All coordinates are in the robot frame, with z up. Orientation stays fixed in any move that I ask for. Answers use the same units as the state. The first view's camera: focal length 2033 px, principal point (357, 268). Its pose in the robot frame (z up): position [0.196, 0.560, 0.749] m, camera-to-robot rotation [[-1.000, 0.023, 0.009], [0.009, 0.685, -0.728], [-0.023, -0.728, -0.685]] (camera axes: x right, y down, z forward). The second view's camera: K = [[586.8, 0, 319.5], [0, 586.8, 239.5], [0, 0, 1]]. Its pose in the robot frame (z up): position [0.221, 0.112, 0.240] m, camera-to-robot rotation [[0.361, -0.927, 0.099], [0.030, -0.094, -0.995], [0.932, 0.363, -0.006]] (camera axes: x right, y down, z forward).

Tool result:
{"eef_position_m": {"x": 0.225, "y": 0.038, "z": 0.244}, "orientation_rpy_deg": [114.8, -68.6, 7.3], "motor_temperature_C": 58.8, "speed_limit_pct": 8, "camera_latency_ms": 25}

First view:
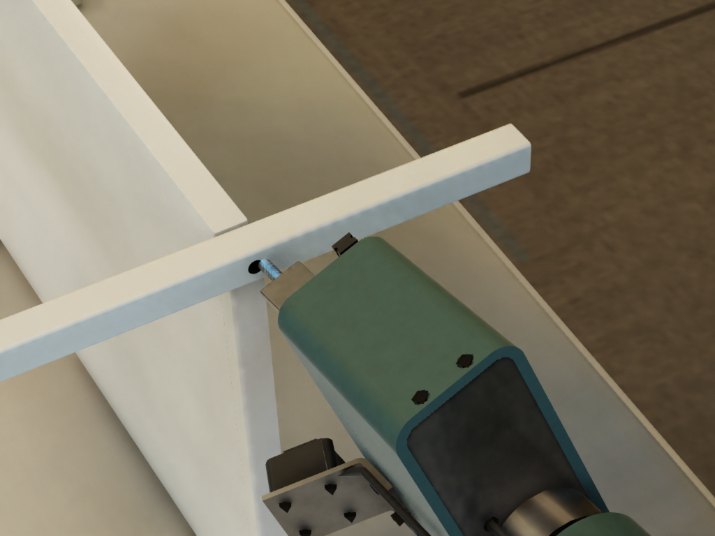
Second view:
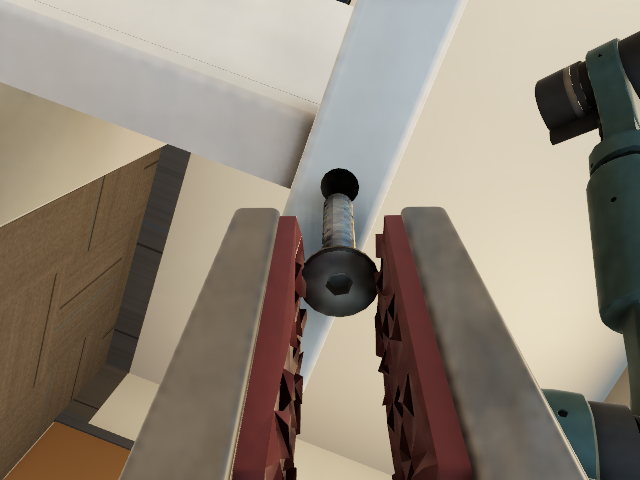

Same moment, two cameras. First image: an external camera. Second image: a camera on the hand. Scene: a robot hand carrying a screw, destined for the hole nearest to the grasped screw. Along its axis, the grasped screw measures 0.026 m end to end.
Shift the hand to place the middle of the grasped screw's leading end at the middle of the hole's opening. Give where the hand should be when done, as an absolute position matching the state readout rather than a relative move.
{"x": 0.228, "y": 0.039, "z": 0.243}
